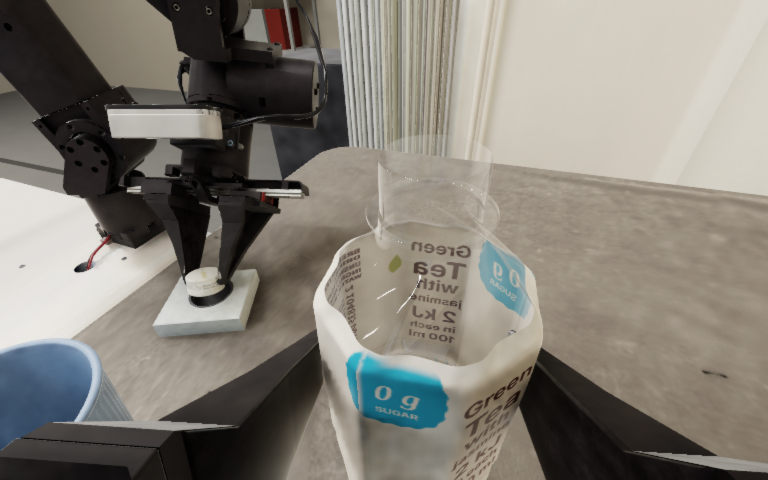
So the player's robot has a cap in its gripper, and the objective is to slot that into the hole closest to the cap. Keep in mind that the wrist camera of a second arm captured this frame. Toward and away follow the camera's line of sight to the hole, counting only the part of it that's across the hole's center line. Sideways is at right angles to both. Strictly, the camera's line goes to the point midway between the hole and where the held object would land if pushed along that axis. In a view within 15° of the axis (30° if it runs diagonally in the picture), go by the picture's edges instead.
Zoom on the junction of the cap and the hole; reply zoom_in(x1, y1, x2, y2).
zoom_in(150, 230, 250, 330)
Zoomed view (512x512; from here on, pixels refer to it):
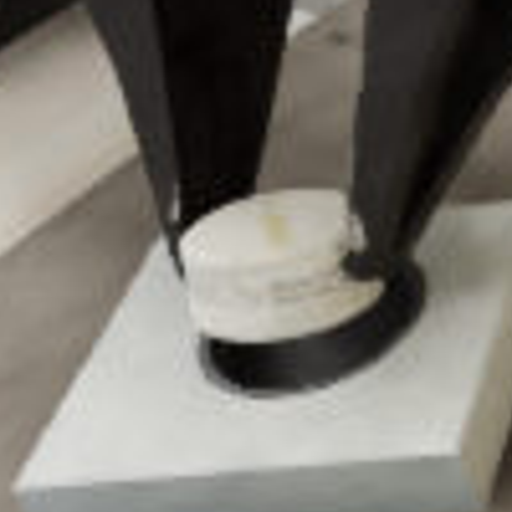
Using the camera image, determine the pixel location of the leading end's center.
(291, 299)
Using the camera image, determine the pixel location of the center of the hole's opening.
(314, 318)
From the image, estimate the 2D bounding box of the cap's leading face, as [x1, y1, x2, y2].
[195, 261, 382, 342]
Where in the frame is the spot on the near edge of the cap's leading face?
(310, 333)
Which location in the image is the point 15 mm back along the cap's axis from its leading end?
(276, 223)
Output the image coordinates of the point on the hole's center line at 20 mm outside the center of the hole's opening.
(276, 235)
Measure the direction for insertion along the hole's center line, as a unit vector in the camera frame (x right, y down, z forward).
[0.03, 0.81, 0.59]
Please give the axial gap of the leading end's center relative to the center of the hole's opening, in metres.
0.005 m
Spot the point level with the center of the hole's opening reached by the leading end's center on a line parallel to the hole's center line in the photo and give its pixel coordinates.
(300, 320)
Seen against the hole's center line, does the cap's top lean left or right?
right
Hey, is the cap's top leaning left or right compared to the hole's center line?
right
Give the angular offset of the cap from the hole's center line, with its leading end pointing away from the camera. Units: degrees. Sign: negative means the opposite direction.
-11
